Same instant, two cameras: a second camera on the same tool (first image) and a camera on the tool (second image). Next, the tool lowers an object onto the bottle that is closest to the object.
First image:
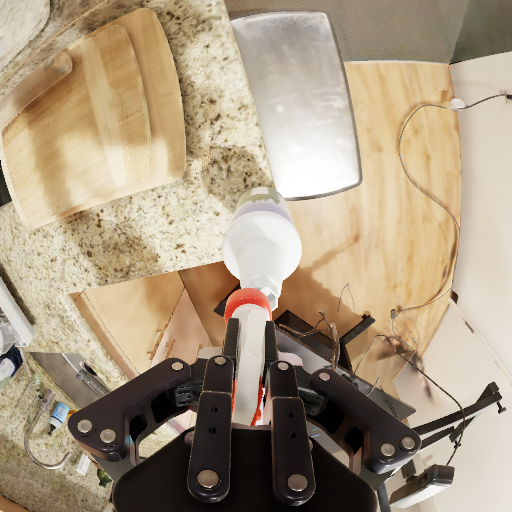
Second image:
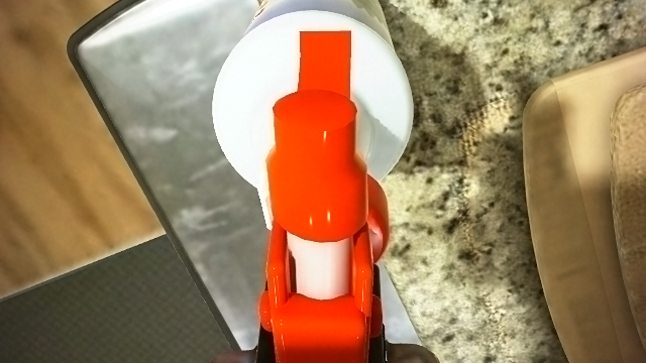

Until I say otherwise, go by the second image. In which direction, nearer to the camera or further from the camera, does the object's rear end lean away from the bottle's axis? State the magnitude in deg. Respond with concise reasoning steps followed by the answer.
Leading end at (332, 208)
50 mm back along its center line: (327, 336)
If it were straight, that would be at (331, 304)
The difference has a component of 35.2 px further from the camera
At about 3.45 px/mm, that's 35.2 / 3.45 = 10.2 mm
Its rear end leans asin(10.2 / 50) = 12° that way, so its leading end points nearer to the camera
So: Further, 12°

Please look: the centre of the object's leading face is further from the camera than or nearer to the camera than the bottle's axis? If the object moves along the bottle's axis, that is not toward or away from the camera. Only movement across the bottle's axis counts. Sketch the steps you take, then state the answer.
The second image: leading end at (332, 208), bottle at (304, 206)
The first image: leading end at (248, 308), bottle at (260, 301)
Let g be the gap along the axis, d the offset away from the second image's camera, and s the offset to the right in the second image
s ≈ 8.8 mm
In the second image it looks -0.3 mm out along the axis: 0.45 g + 0.89 d - 0.04 s = -0.3
In the first image it looks 5.1 mm out along the axis: 0.6 g - 0.78 d - 0.17 s = 5.1
Solving: g = 6.7 mm, d = -3.3 mm
So: Nearer
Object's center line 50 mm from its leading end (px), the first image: (248, 347)
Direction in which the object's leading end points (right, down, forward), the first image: [-0.03, -0.26, 0.97]
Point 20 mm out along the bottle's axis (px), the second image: (301, 238)
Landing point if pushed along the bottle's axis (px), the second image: (332, 198)
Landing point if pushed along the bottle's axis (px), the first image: (248, 302)

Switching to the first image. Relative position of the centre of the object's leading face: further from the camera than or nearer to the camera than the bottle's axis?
Further

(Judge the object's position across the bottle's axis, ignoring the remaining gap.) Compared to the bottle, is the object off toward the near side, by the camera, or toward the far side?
Toward the far side, 1.8 mm.
